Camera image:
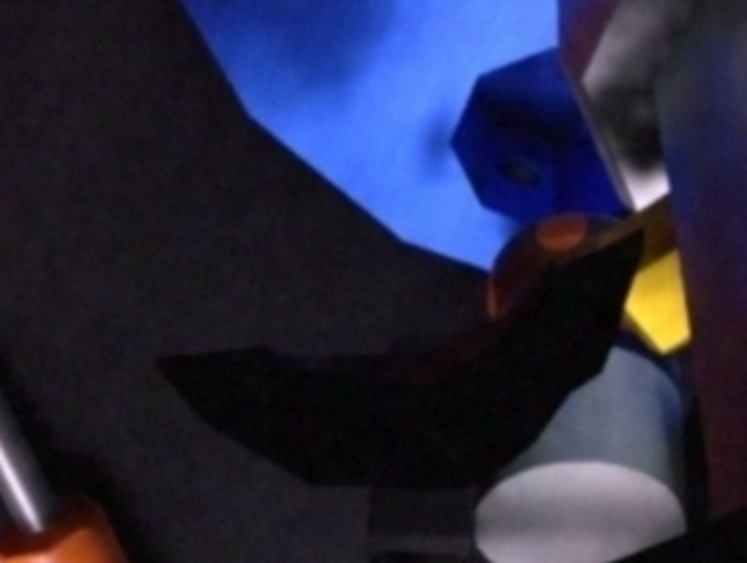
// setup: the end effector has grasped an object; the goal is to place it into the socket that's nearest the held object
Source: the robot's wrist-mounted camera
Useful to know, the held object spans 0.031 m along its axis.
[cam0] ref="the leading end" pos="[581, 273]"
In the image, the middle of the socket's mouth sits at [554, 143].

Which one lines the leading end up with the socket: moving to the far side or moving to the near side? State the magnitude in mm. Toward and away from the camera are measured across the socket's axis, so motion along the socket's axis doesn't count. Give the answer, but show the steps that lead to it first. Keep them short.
Leading end at [581, 273], socket at [554, 143]
Gap along the axis ≈ 5.5 mm
Pushed straight in, it lands at [580, 244]
Its miss has a component of 101.4 px to the far side
Scale that way ≈ 8.79 px/mm
Offset = 101.4 / 8.79 = 11.5 mm
Final answer: Near side, 11.5 mm
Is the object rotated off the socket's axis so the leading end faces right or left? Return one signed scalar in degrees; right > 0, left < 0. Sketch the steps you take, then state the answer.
Leading end at [581, 273]
30 mm back along its center line: [579, 521]
If it were straight, that would be at [588, 476]
The difference has a component of 9.6 px left
At about 12.17 px/mm, that's 9.6 / 12.17 = 0.8 mm
Its back end leans asin(0.8 / 30) = 2° that way, so its leading end points right
Final answer: +2
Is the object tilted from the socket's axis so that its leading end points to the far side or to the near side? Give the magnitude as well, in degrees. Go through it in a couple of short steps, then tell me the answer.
If it were straight, the object would be seen about 33° from end-on
It's seen about 43° from end-on
Its back end leans 43 - 33 = 10° to the far side, so its leading end points to the near side
Final answer: Near side, 10°
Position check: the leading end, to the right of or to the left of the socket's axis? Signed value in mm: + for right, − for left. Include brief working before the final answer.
Leading end at [581, 273], socket at [554, 143]
Gap along the axis ≈ 5.5 mm
Pushed straight in, it lands at [580, 244]
Its miss has a component of 24.2 px right
Scale that way ≈ 10.05 px/mm
Offset = 24.2 / 10.05 = 2.4 mm
Final answer: +2.4
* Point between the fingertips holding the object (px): [584, 410]
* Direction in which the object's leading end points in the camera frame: [0.00, -0.72, 0.69]
